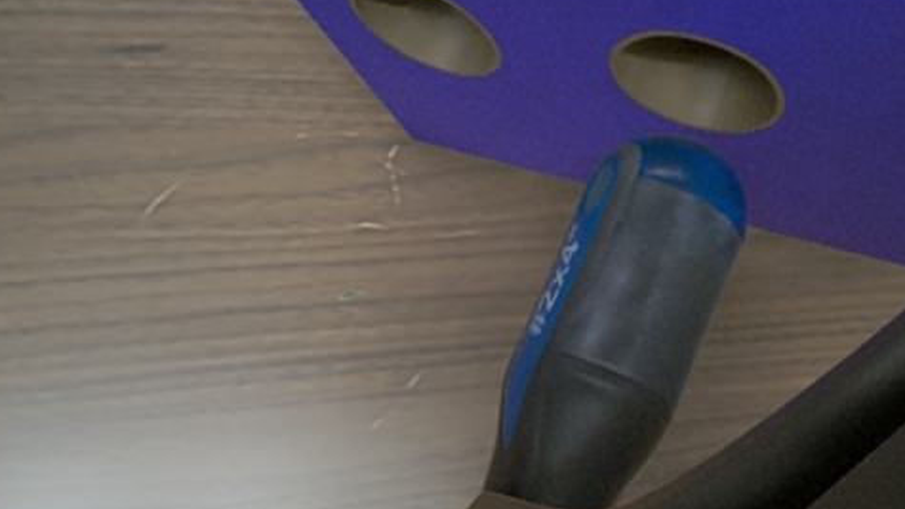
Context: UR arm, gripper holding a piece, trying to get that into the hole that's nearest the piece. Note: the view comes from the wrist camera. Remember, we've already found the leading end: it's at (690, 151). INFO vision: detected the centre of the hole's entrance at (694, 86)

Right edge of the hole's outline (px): (775, 112)
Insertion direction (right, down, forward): [0.35, -0.93, 0.11]
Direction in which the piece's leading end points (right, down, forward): [0.39, -0.91, 0.16]
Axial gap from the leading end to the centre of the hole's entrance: 14 mm
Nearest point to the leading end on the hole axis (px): (672, 147)
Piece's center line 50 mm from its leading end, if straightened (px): (608, 376)
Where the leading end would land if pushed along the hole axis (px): (712, 90)
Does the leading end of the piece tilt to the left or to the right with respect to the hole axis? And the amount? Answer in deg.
Right, 2°
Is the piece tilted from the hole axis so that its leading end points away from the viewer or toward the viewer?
Away
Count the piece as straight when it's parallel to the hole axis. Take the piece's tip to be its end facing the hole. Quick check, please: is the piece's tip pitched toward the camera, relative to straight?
No
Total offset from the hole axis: 4 mm
